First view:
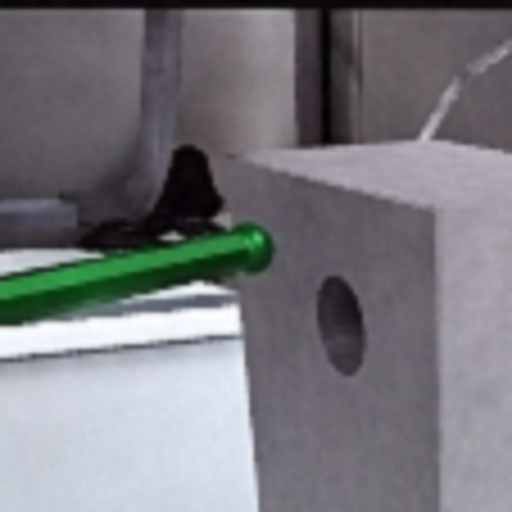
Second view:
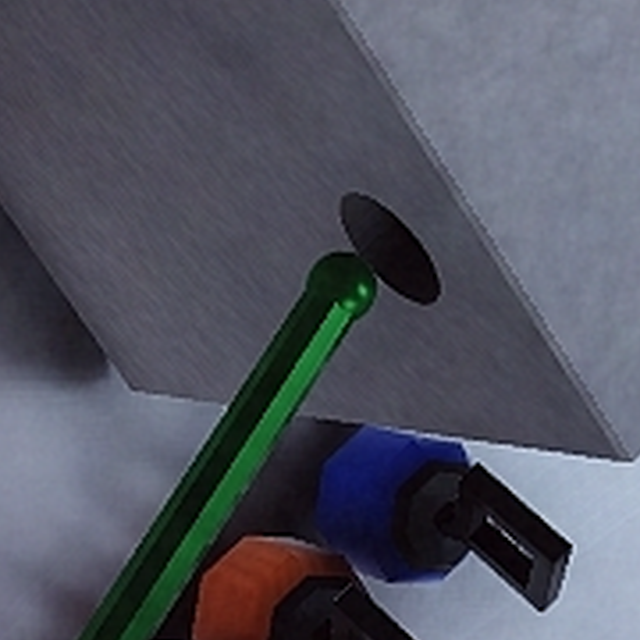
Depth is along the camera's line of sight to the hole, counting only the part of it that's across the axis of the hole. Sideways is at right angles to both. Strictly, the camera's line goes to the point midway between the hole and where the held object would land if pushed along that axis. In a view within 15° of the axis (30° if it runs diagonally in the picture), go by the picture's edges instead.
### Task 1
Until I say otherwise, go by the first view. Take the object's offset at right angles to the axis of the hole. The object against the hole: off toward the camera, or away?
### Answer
away
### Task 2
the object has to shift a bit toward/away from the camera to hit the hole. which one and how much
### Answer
toward, 1.9 mm
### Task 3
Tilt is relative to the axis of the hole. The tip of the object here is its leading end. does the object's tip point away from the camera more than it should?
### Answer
yes
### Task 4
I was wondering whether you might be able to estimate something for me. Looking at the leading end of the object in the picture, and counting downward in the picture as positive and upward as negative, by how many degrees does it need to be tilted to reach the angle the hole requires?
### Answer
+5°
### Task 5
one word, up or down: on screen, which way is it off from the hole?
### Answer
up
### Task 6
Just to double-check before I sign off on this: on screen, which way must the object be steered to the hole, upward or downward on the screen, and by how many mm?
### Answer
Downward, 9.5 mm
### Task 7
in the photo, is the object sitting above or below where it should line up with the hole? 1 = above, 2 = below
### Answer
1
